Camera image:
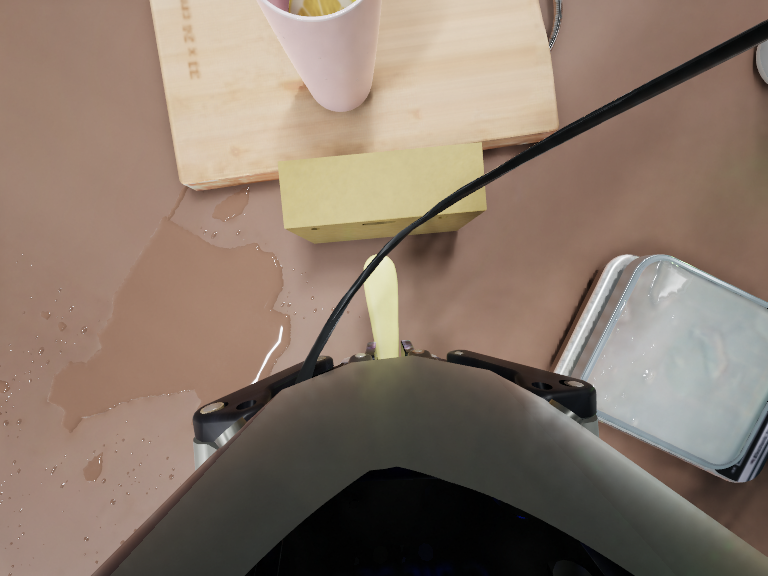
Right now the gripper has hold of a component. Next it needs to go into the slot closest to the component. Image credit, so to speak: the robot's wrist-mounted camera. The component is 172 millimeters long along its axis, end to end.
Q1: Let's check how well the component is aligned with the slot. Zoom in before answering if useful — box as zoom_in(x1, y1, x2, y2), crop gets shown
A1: zoom_in(260, 170, 490, 400)
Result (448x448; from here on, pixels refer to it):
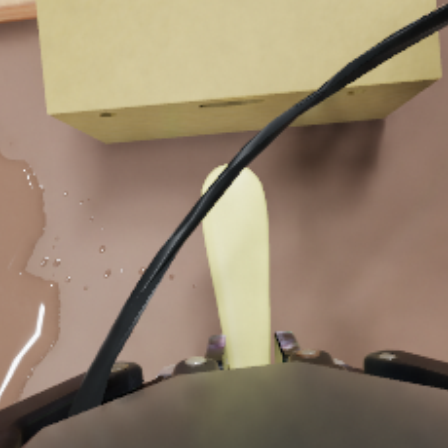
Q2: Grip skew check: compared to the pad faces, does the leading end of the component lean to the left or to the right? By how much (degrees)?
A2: left, 1.4°
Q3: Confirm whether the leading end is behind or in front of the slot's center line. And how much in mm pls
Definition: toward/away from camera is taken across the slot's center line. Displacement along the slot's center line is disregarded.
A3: Unclear from this view: somewhere between 10 mm in front and 2 mm behind. A closer look or another angle would help.
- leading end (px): (229, 164)
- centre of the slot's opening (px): (231, 103)
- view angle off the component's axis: 82.4°
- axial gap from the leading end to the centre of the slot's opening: 22 mm
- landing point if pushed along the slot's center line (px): (223, 101)
